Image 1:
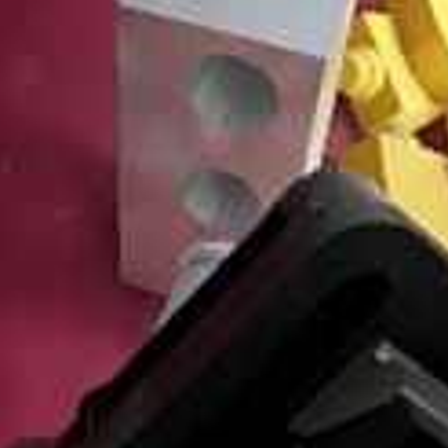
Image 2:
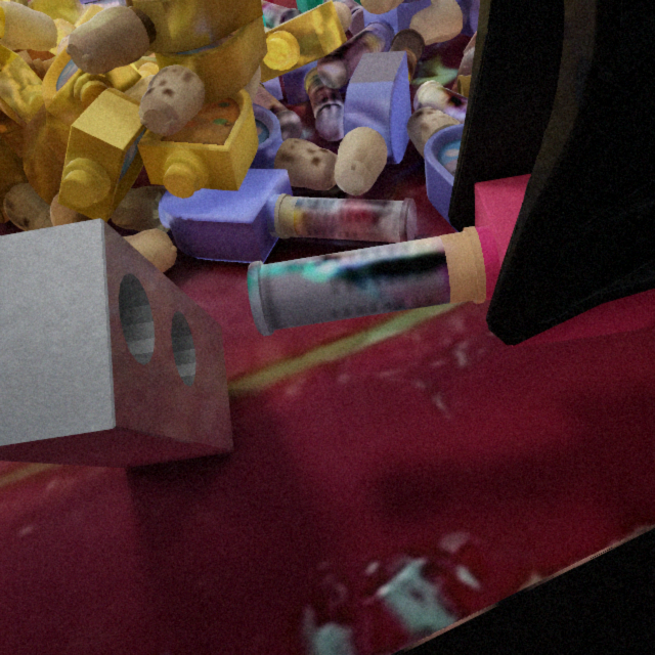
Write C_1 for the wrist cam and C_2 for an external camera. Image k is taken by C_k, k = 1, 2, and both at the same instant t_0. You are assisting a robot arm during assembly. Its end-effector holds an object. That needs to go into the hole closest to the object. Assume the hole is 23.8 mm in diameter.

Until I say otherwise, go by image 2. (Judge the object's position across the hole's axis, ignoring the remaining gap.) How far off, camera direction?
3 mm too close to the camera.
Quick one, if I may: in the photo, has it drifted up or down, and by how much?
Up, 12 mm
